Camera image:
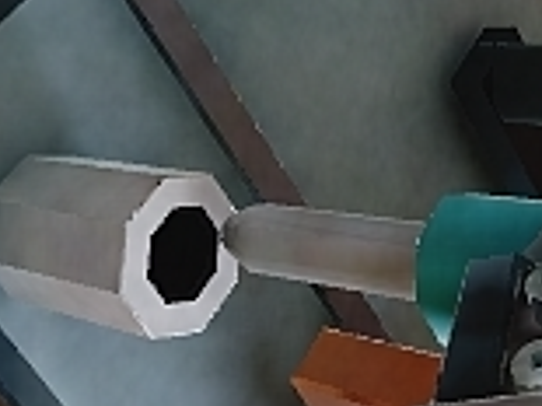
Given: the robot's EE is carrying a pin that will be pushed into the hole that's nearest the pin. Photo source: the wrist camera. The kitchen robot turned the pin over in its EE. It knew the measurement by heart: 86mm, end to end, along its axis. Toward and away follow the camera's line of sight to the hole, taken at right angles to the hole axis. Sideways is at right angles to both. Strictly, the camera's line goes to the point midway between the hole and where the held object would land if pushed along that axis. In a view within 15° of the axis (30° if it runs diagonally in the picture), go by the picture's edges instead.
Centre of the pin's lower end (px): [232, 233]
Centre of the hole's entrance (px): [184, 254]
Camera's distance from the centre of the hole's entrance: 17.7 cm
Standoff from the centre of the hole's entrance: 2.7 mm
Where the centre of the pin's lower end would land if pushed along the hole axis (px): [220, 231]
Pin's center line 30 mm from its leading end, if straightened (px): [390, 261]
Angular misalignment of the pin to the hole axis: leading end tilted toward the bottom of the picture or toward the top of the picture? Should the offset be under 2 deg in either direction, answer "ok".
ok
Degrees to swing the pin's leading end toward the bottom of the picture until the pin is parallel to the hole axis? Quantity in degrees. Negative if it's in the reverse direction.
-1.1
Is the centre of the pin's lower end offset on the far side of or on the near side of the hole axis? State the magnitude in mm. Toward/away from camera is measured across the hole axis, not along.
Far side, 6.1 mm
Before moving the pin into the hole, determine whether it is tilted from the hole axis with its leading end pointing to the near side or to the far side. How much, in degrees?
0.0 deg
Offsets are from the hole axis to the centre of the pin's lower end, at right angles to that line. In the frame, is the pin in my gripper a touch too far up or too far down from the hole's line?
up
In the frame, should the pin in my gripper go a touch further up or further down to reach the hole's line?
down
